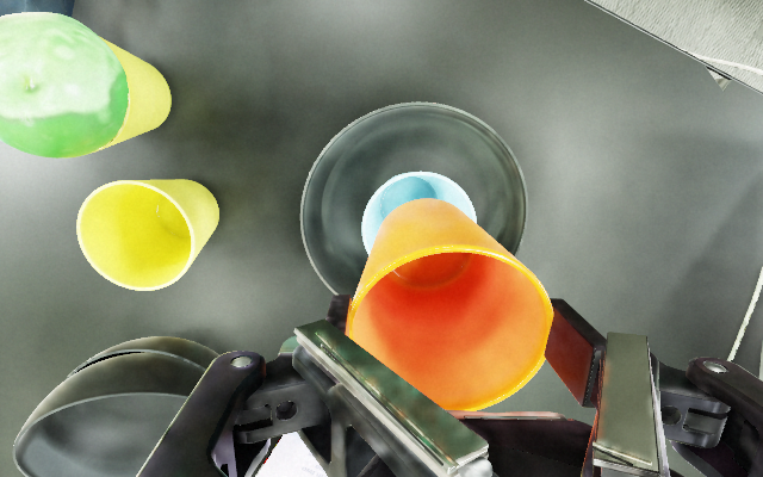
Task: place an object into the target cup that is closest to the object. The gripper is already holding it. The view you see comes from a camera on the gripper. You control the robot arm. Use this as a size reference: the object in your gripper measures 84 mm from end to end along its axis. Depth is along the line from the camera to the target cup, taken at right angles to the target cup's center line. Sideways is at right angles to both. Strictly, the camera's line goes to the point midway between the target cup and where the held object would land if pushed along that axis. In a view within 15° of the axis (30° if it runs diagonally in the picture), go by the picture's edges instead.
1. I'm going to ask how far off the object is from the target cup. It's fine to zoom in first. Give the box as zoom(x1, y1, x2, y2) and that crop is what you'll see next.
zoom(310, 60, 610, 360)
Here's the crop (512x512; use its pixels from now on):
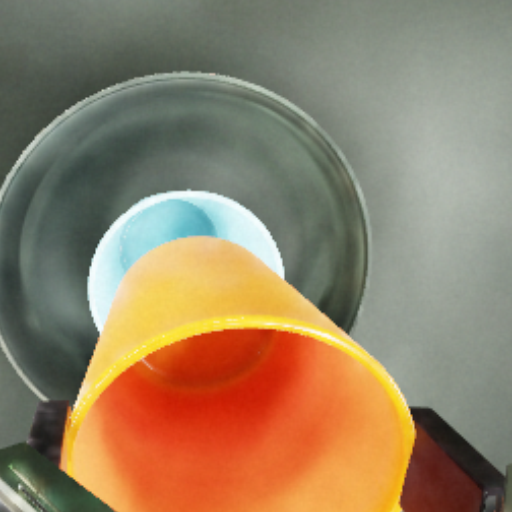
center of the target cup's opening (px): [186, 290]
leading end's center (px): [196, 314]
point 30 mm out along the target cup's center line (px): [196, 312]
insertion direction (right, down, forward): [-0.03, -0.28, 0.96]
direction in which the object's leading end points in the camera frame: [-0.01, -0.42, 0.91]
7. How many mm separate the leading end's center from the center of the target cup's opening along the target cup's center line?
Can't tell exactly at this size: probably 28 to 57 mm. A closer look would help.
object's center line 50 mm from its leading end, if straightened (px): [220, 371]
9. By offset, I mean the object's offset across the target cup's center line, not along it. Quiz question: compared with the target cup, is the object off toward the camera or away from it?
Toward it
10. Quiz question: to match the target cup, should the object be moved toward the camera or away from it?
Away from it
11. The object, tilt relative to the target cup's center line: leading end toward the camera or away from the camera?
toward
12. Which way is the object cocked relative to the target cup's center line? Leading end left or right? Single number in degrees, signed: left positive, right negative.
-4
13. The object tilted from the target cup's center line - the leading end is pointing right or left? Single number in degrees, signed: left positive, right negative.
-4
